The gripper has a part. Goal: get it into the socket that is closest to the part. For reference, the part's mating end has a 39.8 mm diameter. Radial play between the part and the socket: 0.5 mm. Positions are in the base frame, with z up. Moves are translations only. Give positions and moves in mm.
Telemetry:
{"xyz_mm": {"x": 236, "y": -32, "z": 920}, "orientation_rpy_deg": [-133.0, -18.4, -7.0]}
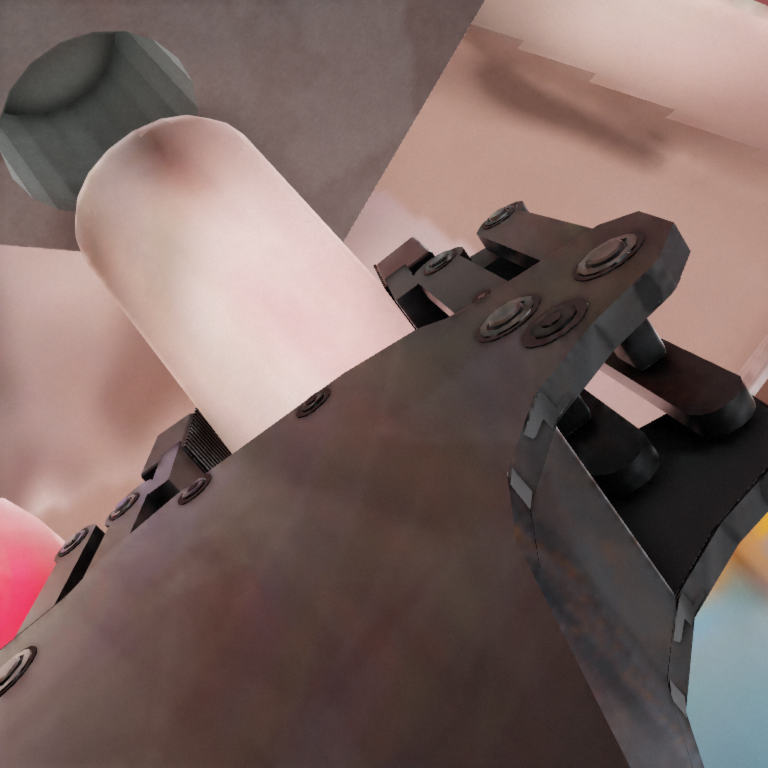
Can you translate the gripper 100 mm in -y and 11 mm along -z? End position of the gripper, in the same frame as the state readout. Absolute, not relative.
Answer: {"x": 236, "y": -132, "z": 909}
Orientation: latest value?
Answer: [-133.0, -18.4, -7.0]
